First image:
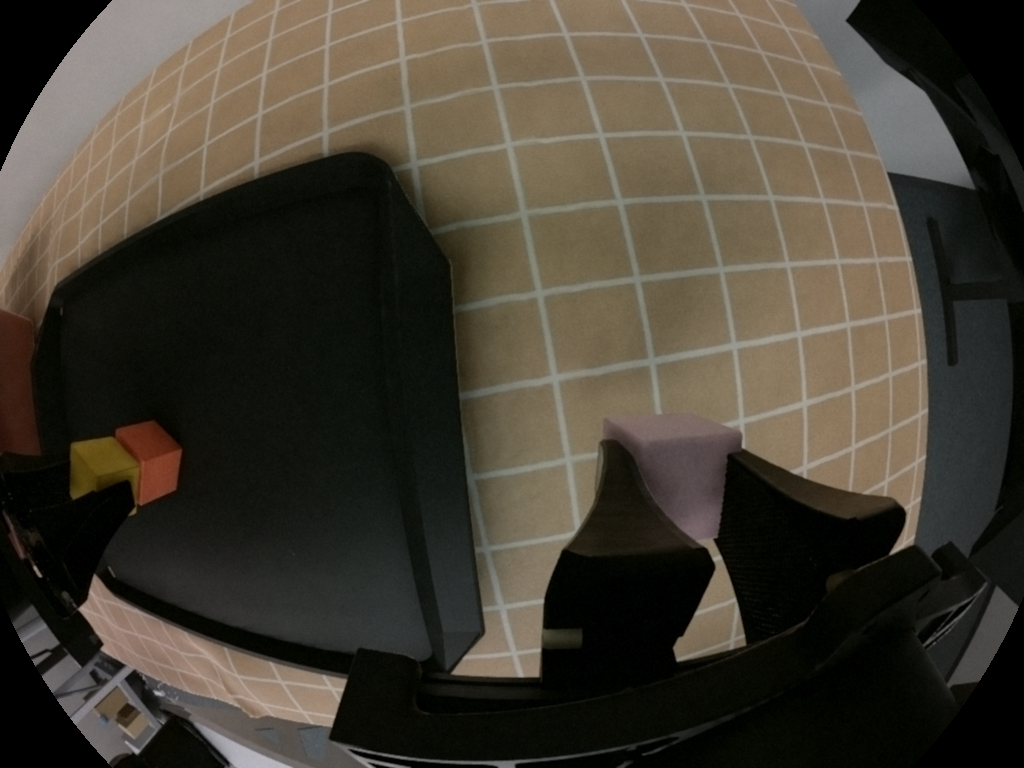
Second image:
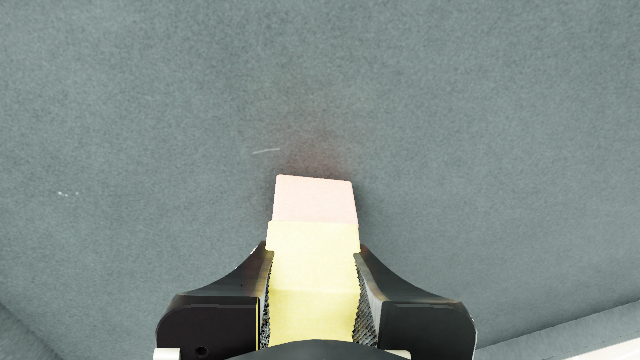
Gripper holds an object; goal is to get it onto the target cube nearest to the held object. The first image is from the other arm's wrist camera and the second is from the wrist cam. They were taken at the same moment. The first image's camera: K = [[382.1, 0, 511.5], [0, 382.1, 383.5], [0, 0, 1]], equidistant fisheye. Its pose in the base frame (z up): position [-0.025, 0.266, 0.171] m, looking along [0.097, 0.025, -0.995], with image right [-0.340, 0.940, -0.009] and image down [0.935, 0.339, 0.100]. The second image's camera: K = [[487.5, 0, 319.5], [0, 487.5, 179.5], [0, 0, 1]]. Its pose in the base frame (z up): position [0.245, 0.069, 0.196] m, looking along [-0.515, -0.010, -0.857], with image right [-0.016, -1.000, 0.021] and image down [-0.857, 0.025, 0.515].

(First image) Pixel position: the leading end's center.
(123, 474)

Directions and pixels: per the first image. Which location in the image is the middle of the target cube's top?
(126, 467)

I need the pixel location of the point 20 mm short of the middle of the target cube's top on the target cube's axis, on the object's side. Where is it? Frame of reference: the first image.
(102, 476)

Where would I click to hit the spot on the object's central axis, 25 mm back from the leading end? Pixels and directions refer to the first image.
(93, 482)

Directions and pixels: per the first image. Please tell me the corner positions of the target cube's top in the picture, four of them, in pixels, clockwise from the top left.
(115, 428), (143, 461), (140, 506), (112, 473)

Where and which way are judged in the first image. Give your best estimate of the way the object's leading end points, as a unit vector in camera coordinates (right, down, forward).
[-0.04, -0.01, 1.00]

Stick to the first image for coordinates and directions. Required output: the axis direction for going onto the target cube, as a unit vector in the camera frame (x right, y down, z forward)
[0.01, -0.10, 0.99]

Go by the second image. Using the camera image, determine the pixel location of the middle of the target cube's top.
(310, 255)

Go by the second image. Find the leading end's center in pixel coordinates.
(310, 252)

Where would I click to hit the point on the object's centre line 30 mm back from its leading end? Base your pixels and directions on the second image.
(310, 312)

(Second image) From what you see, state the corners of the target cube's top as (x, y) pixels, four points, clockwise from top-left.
(273, 217), (359, 226), (345, 289), (266, 283)

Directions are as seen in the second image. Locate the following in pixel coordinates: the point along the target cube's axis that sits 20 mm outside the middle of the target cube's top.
(311, 289)

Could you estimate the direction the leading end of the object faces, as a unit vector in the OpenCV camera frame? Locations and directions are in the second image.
[-0.01, -0.60, 0.80]

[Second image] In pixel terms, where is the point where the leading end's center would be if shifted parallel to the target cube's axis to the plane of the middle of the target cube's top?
(310, 248)

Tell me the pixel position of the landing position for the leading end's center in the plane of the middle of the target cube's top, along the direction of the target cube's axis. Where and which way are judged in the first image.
(126, 473)

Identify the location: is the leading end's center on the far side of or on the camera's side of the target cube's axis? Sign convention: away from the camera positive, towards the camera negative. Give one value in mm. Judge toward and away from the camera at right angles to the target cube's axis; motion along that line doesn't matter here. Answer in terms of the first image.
2.4

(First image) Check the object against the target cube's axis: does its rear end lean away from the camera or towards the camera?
Towards

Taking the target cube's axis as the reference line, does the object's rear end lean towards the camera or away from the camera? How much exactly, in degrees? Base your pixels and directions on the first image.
Towards, 4°

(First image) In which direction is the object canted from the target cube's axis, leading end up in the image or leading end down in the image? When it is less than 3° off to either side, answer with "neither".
Down

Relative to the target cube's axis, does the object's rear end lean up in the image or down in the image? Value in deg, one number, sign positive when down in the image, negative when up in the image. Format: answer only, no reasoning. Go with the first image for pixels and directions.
-4

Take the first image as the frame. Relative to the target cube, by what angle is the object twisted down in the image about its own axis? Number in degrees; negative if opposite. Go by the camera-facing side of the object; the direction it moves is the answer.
-4

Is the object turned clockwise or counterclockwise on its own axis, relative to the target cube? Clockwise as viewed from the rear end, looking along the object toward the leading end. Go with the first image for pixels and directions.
Counterclockwise
